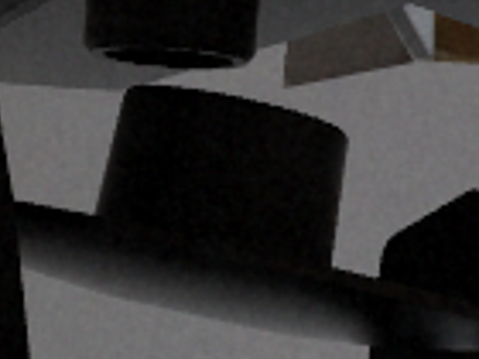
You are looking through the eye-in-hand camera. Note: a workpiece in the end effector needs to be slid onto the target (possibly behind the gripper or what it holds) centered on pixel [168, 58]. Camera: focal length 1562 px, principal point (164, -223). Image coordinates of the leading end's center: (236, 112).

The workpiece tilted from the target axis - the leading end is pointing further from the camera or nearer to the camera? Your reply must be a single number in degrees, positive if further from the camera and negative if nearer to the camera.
2

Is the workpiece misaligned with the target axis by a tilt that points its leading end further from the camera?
yes

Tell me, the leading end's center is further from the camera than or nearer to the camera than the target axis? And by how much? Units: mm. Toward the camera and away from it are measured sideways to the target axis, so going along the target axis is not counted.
Unclear from this view: somewhere between 11 mm nearer and 1 mm nearer. A closer look or another angle would help.

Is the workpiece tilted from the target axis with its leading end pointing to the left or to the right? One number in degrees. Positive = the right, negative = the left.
8

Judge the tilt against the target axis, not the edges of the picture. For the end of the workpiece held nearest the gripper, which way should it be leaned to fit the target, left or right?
right
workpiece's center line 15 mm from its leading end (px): (200, 296)
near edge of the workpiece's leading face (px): (240, 96)
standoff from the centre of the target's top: 4 mm
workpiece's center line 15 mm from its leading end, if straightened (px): (225, 300)
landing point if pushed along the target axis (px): (239, 59)
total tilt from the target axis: 8°
